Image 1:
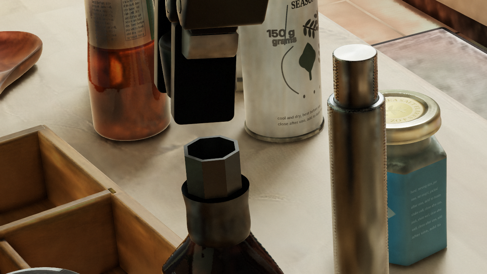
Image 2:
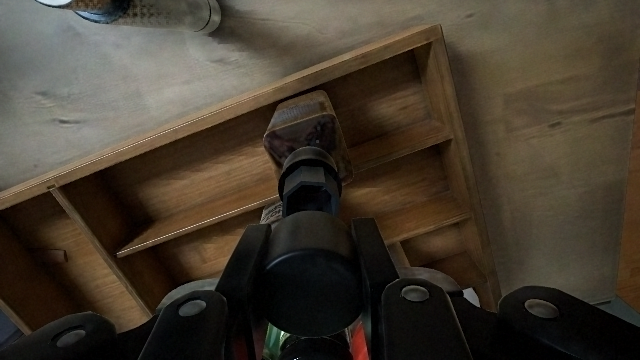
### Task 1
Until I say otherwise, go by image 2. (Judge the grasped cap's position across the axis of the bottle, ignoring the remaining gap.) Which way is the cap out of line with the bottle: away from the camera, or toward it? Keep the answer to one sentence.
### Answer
It is out of line away from the camera.
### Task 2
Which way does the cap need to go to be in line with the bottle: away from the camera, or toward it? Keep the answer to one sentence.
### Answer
It needs to go toward the camera.
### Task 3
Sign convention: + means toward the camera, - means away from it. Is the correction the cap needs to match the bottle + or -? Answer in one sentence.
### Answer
The correction is +.
